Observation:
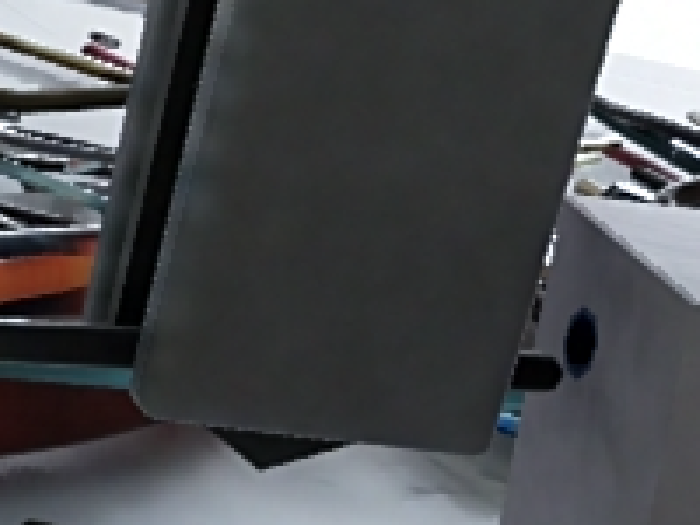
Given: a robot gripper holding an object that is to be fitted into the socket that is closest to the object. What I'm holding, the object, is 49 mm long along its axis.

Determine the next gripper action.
Tilt the object's tail end 2° toward the top of the picture and 7° further from the camera, pivoting on its leading end. Shift the object 2 mm toward the top of the picture and 1 mm further from the camera. Then push it straight in.
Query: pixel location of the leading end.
(565, 374)
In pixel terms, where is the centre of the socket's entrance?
(580, 342)
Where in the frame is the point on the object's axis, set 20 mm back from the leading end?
(310, 359)
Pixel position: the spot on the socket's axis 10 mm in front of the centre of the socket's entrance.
(451, 329)
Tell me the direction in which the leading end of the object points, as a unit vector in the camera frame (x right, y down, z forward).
[0.92, 0.06, 0.39]
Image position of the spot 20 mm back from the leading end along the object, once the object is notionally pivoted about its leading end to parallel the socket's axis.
(301, 347)
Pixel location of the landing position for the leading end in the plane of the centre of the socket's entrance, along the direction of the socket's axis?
(582, 375)
